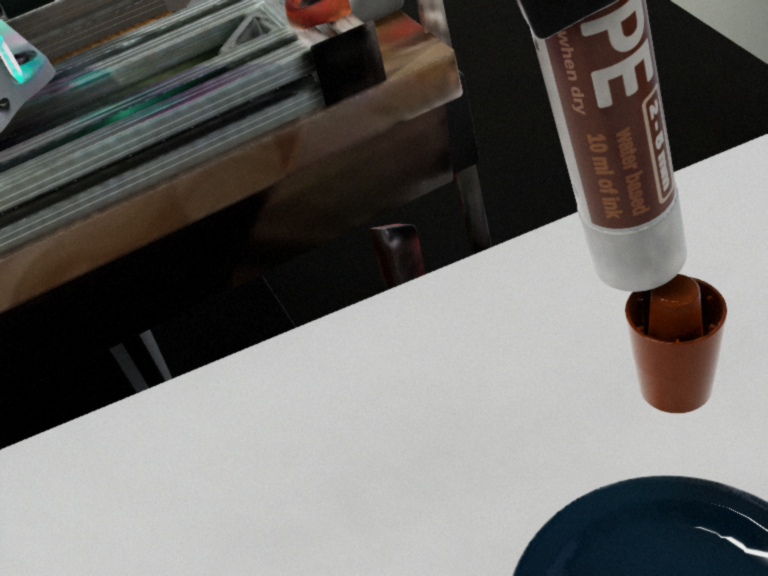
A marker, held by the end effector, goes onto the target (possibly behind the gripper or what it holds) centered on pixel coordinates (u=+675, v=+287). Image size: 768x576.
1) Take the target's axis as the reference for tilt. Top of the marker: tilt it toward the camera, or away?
Away
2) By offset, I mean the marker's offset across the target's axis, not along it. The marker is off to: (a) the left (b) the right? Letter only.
a
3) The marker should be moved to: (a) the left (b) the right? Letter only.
b
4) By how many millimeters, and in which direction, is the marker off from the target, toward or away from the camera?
6 mm away from the camera
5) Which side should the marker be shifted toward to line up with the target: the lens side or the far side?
the lens side
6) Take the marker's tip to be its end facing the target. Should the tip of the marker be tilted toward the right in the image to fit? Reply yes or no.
no
